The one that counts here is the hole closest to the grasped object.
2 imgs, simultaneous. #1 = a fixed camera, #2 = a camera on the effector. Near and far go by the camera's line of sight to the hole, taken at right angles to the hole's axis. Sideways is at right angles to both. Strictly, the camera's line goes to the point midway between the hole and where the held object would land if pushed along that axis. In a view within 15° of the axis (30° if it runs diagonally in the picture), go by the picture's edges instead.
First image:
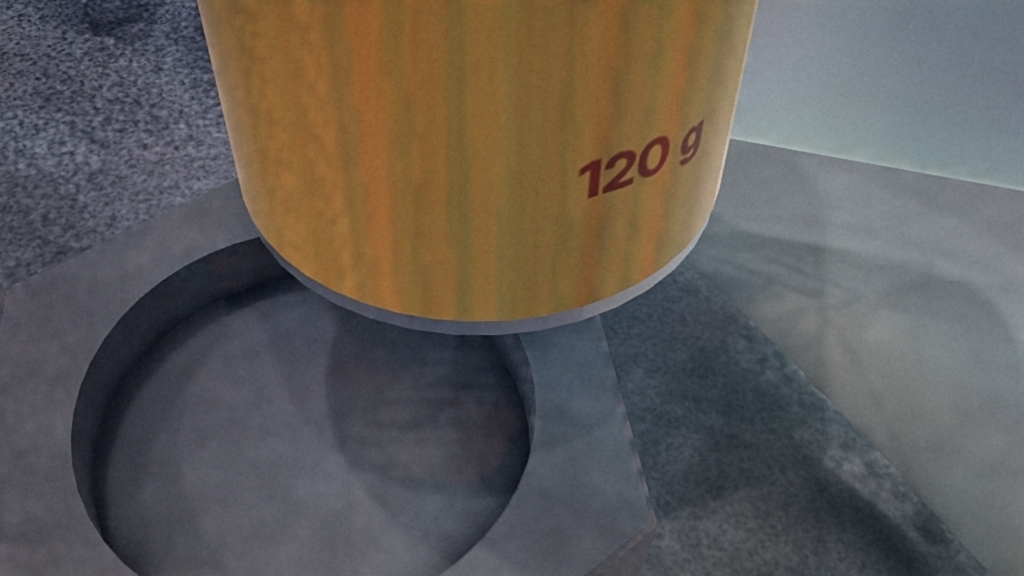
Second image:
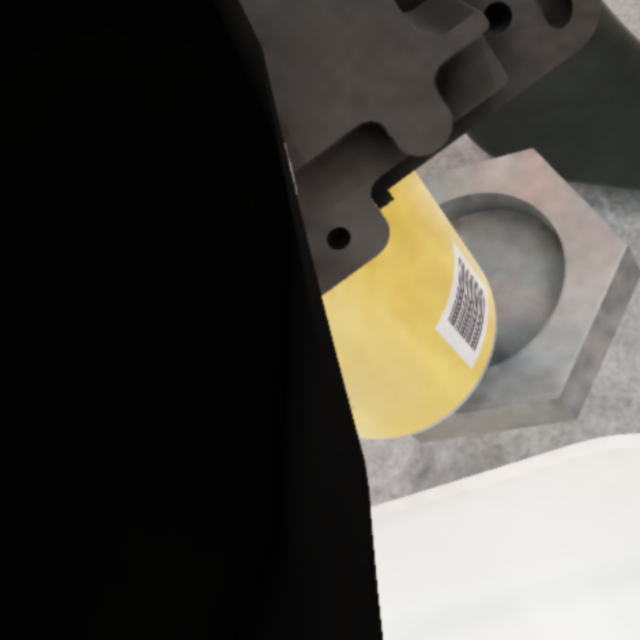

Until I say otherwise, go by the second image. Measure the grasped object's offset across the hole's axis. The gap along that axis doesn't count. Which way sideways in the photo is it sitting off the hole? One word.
left
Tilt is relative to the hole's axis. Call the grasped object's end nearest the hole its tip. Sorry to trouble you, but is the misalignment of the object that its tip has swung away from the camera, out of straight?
Yes
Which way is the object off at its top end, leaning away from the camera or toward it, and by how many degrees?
Toward the camera, 6°
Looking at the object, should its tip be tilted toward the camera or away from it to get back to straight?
toward
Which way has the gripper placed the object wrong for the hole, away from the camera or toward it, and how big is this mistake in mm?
Toward the camera, 14.7 mm.
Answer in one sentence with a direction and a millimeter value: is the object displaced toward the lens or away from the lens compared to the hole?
It is displaced 14.7 mm toward the lens.
